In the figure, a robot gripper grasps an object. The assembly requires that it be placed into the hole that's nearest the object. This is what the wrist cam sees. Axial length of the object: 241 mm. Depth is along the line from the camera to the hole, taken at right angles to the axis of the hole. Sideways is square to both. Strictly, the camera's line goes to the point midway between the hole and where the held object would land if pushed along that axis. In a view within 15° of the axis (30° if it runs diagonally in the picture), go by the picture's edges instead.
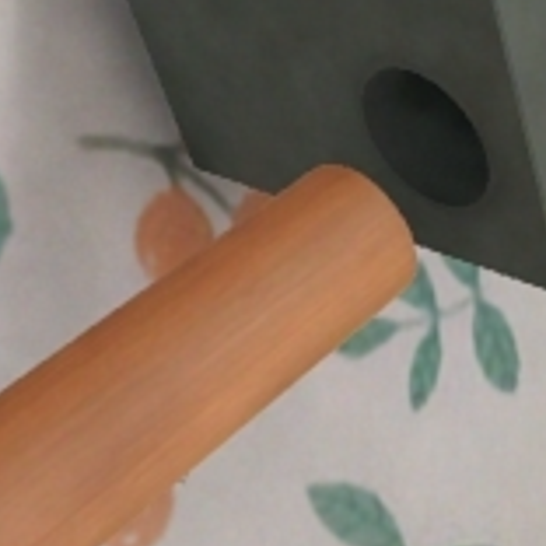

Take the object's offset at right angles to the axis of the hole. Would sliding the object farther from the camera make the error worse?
Yes
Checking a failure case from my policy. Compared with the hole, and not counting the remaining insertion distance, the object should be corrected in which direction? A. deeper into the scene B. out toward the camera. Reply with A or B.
B
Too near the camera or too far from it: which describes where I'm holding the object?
Too far from it.
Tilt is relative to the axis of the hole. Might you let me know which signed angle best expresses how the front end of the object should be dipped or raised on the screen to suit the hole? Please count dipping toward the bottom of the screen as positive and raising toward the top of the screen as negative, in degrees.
-2°
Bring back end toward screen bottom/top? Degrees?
Toward screen bottom, 2°
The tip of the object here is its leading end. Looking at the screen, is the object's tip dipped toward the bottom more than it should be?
Yes
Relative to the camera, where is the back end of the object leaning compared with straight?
Toward the camera
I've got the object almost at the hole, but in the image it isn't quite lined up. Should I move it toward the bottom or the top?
top
